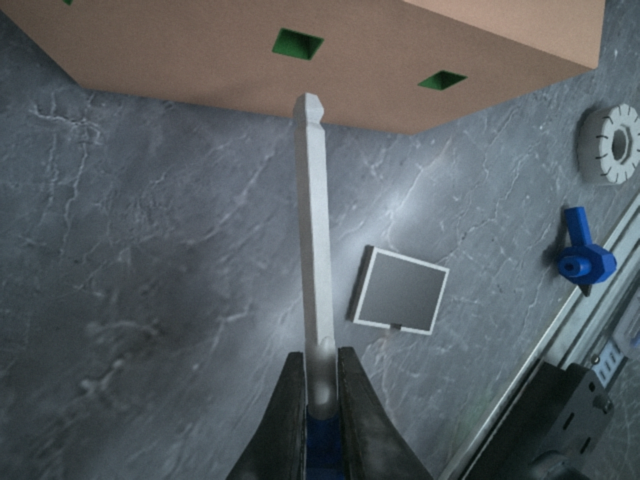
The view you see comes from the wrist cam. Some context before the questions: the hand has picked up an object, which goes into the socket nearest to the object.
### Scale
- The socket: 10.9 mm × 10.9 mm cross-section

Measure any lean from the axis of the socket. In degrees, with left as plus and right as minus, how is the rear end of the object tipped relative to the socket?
-4°
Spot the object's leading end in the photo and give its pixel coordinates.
(307, 95)
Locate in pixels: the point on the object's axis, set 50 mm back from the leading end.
(315, 259)
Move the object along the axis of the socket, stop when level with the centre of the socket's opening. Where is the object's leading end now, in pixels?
(307, 55)
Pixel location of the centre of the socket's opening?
(297, 45)
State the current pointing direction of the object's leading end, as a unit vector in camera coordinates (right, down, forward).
[-0.05, -0.99, -0.10]
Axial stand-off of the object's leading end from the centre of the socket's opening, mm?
12 mm
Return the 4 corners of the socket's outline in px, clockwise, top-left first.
(282, 29), (322, 39), (308, 59), (273, 51)
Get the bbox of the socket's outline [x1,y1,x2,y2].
[273, 29, 322, 59]
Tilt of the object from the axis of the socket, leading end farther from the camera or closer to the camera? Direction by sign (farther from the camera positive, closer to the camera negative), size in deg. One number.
1
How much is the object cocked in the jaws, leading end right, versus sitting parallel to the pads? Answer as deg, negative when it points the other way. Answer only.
0
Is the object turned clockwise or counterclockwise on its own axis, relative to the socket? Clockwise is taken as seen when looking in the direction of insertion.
clockwise
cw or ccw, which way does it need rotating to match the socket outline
ccw
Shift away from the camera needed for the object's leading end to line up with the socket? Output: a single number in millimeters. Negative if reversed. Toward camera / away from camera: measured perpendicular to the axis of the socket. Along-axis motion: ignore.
-5
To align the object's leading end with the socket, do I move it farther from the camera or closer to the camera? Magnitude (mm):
closer, 5 mm
